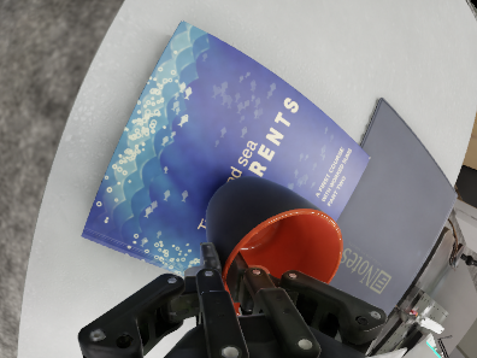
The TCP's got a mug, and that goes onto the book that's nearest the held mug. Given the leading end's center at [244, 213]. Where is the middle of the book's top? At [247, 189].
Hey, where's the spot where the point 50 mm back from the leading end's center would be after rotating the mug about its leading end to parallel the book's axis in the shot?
[266, 238]
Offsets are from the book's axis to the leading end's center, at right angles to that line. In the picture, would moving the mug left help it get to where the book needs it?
No
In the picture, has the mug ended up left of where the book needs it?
Yes
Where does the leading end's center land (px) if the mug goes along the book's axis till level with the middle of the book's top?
[240, 209]
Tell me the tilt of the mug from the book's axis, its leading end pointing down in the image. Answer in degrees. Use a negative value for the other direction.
-6
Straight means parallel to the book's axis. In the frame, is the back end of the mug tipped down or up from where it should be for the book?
down
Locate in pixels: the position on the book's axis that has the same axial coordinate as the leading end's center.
[251, 192]
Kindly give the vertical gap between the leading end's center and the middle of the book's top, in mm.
10 mm
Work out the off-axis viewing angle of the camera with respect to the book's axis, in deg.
26 degrees
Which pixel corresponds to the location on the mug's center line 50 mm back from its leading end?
[266, 243]
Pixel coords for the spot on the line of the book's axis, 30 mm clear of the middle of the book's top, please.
[259, 199]
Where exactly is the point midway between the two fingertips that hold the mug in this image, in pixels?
[217, 257]
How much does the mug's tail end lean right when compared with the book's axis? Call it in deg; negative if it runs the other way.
1
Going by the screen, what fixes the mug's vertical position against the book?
Bring it higher
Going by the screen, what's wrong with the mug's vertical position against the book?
It's low
